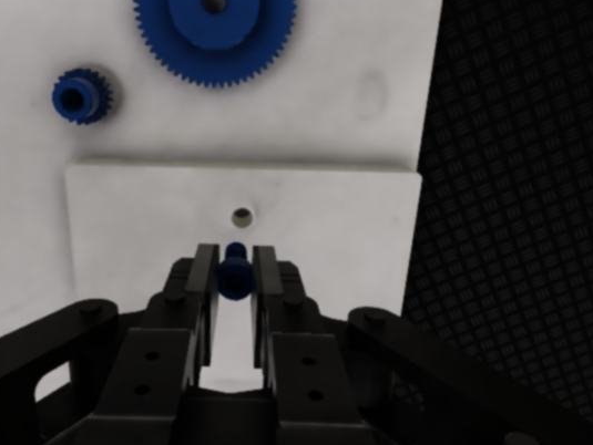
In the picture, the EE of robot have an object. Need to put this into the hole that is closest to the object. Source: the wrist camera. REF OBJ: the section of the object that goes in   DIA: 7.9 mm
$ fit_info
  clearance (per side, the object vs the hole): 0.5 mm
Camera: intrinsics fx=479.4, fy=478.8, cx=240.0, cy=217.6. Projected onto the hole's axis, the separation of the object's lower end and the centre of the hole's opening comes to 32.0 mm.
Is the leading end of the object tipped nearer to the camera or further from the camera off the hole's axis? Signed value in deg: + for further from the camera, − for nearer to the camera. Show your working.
If it were straight, the object would be seen about 23° from end-on
It's seen about 21° from end-on
Its rear end leans 23 - 21 = 2° nearer to the camera, so its leading end points further from the camera
So: 2
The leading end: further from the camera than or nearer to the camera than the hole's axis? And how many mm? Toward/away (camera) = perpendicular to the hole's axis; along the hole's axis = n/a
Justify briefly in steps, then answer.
Leading end at (235, 251), hole at (242, 218)
Gap along the axis ≈ 32.0 mm
Pushed straight in, it lands at (235, 222)
Its miss has a component of 3.8 px further from the camera
Scale that way ≈ 2.18 px/mm
Offset = 3.8 / 2.18 = 1.7 mm
So: 1.7 mm further
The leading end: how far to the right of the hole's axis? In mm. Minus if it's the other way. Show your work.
Leading end at (235, 251), hole at (242, 218)
Gap along the axis ≈ 32.0 mm
Pushed straight in, it lands at (235, 222)
Its miss has a component of 6.3 px to the left
Scale that way ≈ 2.31 px/mm
Offset = 6.3 / 2.31 = 2.7 mm
So: -2.7
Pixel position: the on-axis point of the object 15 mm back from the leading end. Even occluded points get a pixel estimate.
(235, 267)
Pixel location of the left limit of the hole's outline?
(231, 218)
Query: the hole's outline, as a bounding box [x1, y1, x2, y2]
[231, 208, 252, 227]
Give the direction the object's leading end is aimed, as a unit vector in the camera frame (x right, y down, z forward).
[0.00, -0.29, 0.96]
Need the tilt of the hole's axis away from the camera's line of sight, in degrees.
19
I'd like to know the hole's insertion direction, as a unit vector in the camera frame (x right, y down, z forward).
[-0.01, -0.33, 0.94]
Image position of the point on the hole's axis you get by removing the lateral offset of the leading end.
(243, 246)
